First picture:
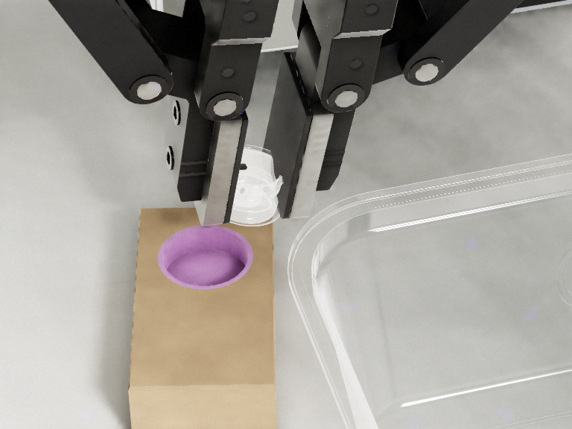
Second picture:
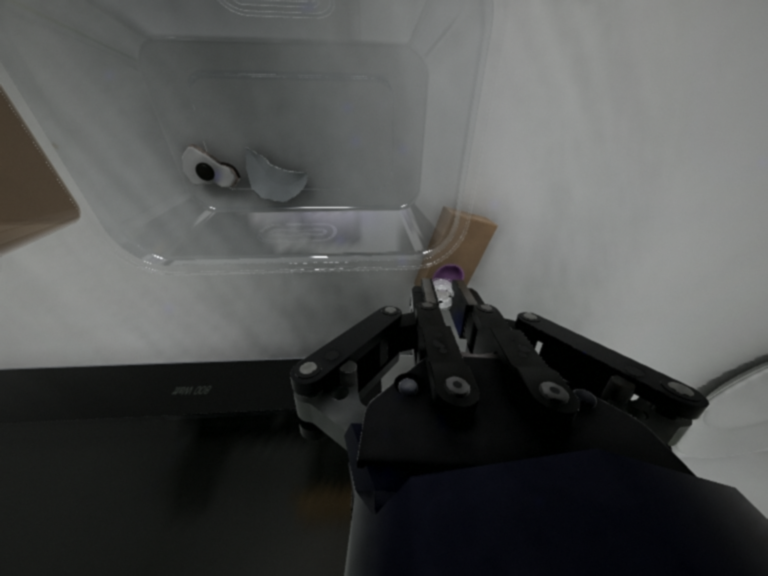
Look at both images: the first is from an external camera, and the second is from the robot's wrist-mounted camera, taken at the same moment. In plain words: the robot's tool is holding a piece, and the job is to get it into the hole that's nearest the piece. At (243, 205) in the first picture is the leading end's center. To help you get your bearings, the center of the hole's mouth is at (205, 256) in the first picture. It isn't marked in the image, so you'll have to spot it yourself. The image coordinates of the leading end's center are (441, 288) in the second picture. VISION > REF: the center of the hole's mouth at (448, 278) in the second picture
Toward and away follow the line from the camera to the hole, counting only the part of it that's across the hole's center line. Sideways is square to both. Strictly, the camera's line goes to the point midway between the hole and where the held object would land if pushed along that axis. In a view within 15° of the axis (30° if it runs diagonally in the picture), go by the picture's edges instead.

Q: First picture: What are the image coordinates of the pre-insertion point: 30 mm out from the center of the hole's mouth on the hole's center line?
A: (200, 163)
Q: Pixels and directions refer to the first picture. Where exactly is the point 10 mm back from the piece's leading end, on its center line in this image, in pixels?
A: (250, 171)
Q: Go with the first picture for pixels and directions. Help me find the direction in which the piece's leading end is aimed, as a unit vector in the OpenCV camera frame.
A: [-0.18, 0.81, 0.56]
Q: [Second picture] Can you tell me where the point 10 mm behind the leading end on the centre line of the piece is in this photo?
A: (441, 297)
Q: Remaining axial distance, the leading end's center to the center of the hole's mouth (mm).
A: 15.6 mm
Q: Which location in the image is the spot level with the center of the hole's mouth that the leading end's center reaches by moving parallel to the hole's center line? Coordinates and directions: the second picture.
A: (435, 277)
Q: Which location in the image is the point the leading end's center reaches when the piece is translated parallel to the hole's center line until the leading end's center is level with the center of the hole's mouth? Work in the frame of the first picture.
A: (245, 253)
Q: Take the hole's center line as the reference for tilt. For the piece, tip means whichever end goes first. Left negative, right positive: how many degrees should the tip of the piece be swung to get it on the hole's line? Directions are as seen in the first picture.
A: 11°
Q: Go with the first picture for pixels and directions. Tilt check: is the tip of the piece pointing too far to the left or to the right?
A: left
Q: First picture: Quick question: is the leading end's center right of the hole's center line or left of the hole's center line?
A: right
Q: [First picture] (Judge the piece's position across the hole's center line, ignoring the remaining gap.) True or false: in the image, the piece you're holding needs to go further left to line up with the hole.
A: True
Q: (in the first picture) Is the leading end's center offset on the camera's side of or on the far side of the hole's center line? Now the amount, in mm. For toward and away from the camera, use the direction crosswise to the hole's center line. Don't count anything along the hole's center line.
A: far side, 0.7 mm
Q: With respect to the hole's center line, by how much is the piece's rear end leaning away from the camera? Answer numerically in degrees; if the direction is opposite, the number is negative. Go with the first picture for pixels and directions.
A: 6
